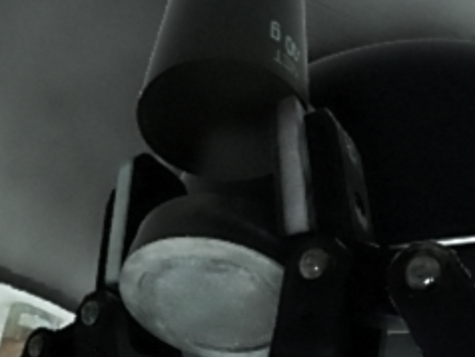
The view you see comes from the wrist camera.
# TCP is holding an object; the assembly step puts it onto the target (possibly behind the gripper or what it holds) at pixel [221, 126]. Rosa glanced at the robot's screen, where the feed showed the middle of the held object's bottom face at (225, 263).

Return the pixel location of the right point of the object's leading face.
(317, 281)
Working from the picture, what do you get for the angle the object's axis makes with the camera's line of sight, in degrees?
51°
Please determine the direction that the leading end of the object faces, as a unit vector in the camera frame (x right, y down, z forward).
[0.17, -0.56, 0.81]
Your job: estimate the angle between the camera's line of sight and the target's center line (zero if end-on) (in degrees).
47°
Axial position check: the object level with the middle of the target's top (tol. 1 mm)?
no
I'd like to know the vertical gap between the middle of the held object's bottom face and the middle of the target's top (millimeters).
27.7 mm
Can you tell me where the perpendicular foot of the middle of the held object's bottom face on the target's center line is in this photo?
(208, 227)
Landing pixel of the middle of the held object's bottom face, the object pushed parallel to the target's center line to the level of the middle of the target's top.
(234, 166)
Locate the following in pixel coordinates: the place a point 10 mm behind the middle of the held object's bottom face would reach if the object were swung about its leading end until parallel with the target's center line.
(221, 304)
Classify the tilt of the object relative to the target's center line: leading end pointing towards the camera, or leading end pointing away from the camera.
away
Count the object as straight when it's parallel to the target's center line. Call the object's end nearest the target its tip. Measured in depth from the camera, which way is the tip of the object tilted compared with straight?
Away from the camera
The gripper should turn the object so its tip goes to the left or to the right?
So the tip goes to the left.
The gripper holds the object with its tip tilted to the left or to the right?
The tip is tilted to the right.
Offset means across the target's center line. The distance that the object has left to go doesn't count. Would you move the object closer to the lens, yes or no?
Yes
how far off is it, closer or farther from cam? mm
farther, 14.0 mm
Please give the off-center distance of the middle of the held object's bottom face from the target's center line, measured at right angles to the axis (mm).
14.6 mm
